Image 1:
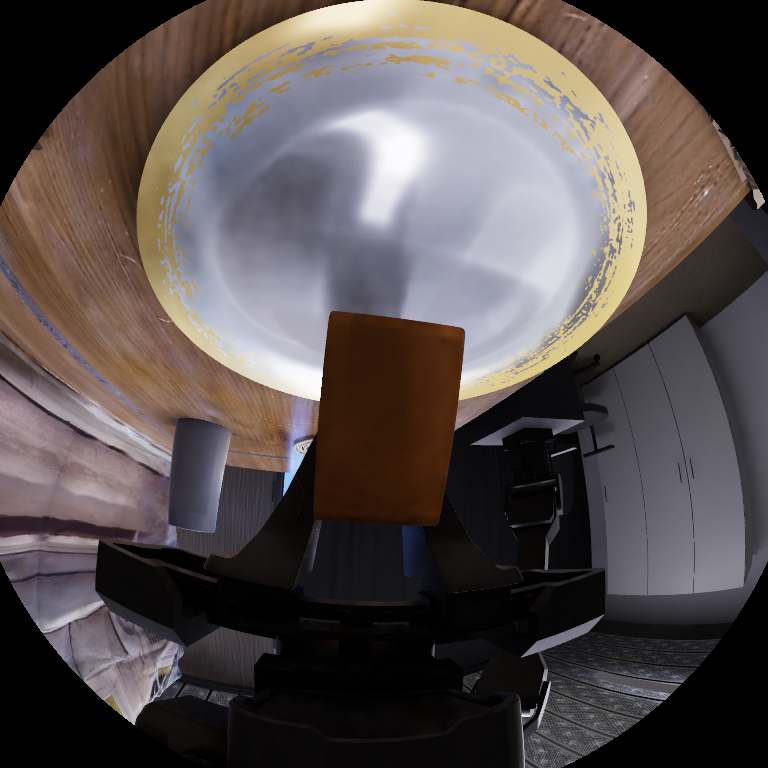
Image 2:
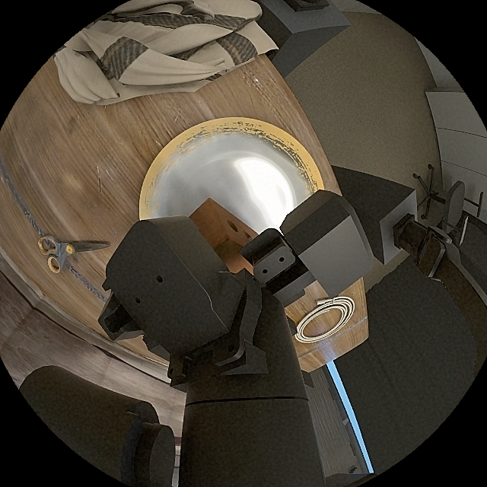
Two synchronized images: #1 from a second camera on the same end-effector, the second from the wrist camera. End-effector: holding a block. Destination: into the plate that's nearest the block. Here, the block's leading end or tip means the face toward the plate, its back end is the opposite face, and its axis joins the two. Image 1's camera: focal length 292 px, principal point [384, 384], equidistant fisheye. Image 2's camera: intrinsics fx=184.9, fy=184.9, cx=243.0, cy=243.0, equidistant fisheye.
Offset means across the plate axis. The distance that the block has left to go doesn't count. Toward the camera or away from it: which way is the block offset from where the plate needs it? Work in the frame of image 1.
Toward
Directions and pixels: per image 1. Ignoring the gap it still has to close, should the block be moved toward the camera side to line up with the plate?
No
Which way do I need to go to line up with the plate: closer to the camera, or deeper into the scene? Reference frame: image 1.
Deeper into the scene.
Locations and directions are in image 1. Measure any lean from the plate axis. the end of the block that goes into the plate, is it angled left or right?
right
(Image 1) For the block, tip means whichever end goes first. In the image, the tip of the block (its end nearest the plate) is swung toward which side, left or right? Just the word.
right
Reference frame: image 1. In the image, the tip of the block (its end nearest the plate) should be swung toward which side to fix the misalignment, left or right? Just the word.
left
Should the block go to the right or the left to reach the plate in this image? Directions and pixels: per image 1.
The right
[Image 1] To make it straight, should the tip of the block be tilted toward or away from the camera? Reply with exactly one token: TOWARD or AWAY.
AWAY
